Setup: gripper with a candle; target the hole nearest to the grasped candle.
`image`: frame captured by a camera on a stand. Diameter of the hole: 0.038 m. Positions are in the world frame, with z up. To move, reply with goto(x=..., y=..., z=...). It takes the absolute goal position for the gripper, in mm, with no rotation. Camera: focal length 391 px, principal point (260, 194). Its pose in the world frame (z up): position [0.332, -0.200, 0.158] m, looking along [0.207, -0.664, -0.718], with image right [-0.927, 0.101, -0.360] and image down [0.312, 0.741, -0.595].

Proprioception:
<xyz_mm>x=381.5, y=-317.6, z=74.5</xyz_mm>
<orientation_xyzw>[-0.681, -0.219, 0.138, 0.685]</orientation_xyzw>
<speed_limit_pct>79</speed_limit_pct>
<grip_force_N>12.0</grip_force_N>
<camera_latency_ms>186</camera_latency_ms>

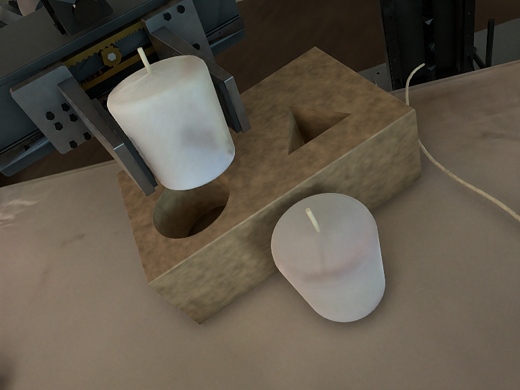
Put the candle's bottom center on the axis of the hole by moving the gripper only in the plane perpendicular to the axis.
goto(x=393.2, y=-313.8, z=74.5)
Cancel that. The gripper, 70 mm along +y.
goto(x=381.5, y=-247.6, z=74.5)
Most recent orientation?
[-0.681, -0.219, 0.138, 0.685]
